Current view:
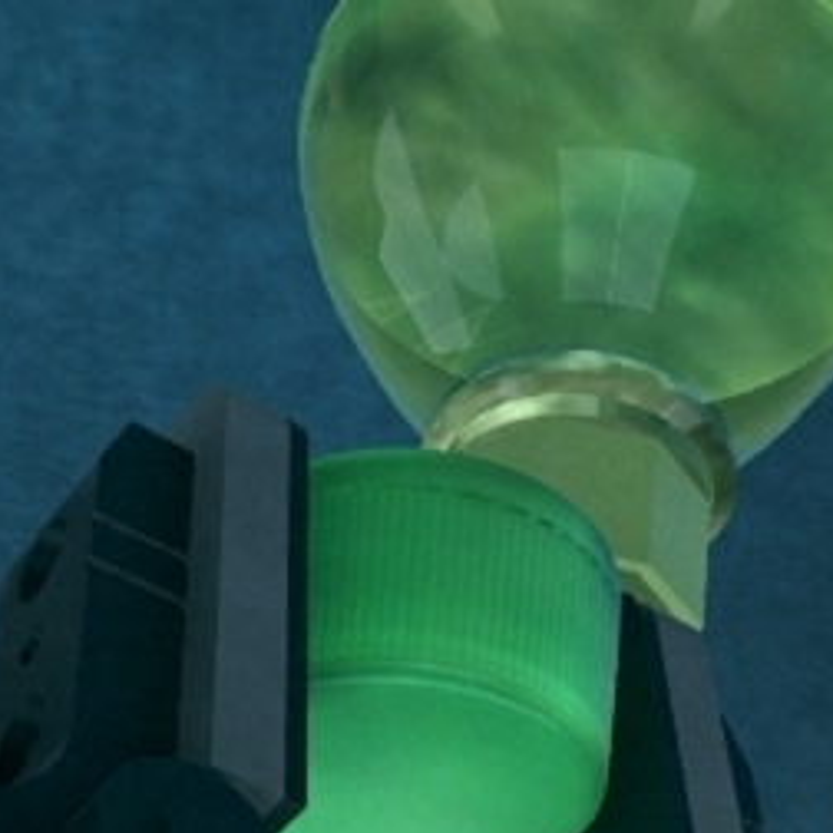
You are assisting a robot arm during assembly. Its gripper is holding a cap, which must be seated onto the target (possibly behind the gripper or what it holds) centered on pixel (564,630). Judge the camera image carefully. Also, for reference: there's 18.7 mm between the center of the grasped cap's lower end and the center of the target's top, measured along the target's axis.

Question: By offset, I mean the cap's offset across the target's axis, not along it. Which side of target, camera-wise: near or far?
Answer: Near.
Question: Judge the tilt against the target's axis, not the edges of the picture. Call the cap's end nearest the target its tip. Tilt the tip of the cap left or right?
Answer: Right
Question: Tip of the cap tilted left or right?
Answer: Left
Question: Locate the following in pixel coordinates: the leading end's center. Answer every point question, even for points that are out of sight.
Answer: [412, 582]
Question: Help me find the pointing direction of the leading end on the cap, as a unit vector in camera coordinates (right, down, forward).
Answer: [0.07, -0.81, 0.58]
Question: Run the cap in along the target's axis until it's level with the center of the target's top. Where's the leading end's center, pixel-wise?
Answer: [441, 399]
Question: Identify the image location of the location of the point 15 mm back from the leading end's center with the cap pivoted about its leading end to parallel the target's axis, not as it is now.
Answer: [386, 749]
